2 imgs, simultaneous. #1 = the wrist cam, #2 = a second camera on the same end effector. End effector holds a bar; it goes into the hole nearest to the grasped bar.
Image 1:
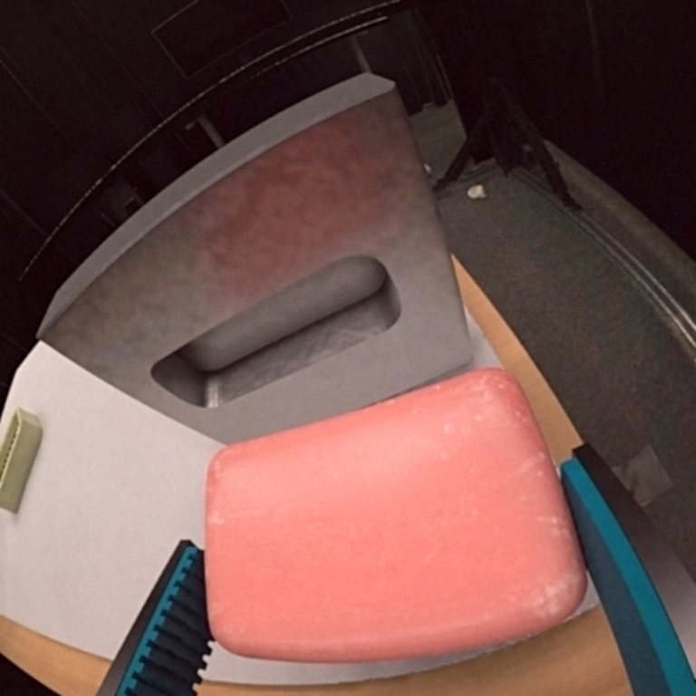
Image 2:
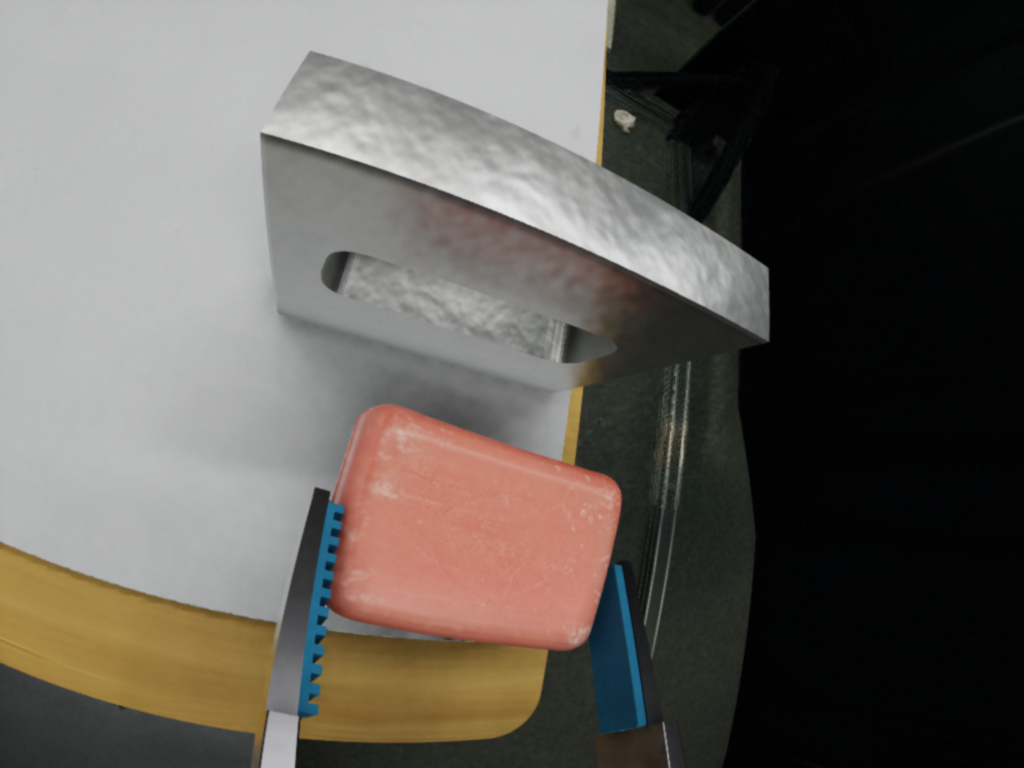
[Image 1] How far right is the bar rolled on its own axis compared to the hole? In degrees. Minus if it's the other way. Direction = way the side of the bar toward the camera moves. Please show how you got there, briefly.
Across its leading end, its midline runs from x=236, y=456 to x=496, y=378
Matched to the hole, that would run from x=239, y=458 to x=495, y=376
So it's rolled about 2° right
Answer: 2

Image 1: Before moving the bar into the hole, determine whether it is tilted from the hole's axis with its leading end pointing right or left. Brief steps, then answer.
Leading end at x=354, y=425
50 mm back along its center line: x=387, y=635
If it were straight, that would be at x=408, y=630
The difference has a component of 21.3 px left
At about 4.93 px/mm, that's 21.3 / 4.93 = 4.3 mm
Its tail end leans asin(4.3 / 50) = 5° that way, so its leading end points right
Answer: Right

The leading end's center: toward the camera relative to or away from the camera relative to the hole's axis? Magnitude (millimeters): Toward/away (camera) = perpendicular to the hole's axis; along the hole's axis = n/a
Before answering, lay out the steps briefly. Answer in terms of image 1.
Image 1: leading end at x=354, y=425, hole at x=267, y=346
Image 2: leading end at x=499, y=443, hole at x=470, y=315
Let g be the gap along the axis, d the offset away from image 1's camera, and s the offset to the right in image 1
s ≈ 19.2 mm
In image 1 it looks 21.0 mm out along the axis: 0.76 g + 0.64 d - 0.08 s = 21.0
In image 2 it looks 15.6 mm across the axis (right is positive): -0.64 d + 0.77 s = 15.6
Solving: g = 30.7 mm, d = -1.3 mm
Answer: Toward, 1.3 mm
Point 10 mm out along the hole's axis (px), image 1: x=270, y=374
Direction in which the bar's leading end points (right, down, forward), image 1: [-0.13, -0.77, 0.62]
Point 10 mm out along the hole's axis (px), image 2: x=462, y=350
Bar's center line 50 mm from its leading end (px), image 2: x=455, y=617
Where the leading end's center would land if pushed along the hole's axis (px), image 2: x=519, y=340
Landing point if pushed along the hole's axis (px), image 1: x=330, y=333

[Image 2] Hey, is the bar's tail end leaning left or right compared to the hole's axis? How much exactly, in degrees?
Left, 4°
